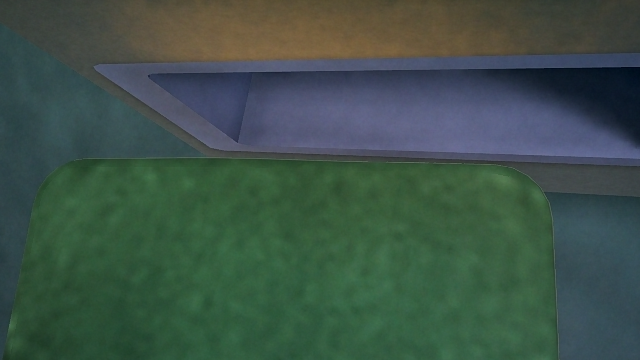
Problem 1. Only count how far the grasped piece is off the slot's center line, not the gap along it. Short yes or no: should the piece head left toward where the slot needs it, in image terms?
No

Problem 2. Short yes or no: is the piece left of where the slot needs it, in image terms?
Yes

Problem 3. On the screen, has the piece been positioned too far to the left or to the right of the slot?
It has been positioned too far to the left.

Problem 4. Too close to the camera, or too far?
Too far.

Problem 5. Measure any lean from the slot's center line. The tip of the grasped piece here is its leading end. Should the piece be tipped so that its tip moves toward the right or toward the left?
Its tip should move toward the right.

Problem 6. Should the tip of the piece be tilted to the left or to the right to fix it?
The tip should be tilted to the right.
